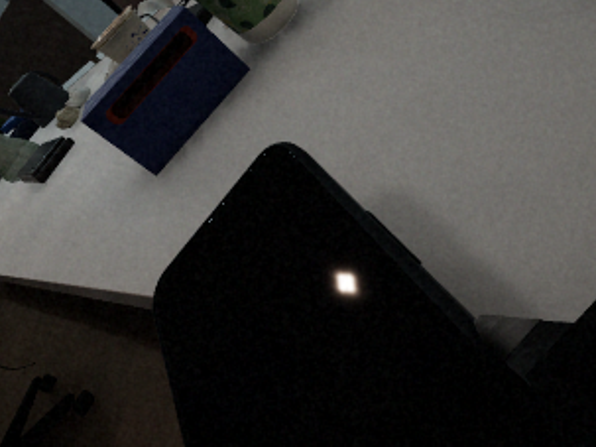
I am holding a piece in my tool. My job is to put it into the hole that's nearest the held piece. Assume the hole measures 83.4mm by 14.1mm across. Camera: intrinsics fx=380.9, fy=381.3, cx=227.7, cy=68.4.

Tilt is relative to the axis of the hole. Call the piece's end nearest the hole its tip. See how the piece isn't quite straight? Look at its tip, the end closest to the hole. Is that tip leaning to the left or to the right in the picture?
Left

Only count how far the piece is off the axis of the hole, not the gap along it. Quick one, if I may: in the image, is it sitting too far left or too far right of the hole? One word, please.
right

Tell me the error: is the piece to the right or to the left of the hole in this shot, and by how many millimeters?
To the right, 7 millimeters

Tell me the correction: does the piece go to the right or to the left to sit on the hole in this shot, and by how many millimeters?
To the left, 7 millimeters

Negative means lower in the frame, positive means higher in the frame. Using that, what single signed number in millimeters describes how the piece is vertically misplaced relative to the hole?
-21 mm

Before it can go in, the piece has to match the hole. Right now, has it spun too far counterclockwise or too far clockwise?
counterclockwise

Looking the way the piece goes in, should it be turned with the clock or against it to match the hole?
With it

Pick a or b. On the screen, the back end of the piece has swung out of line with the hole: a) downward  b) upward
a
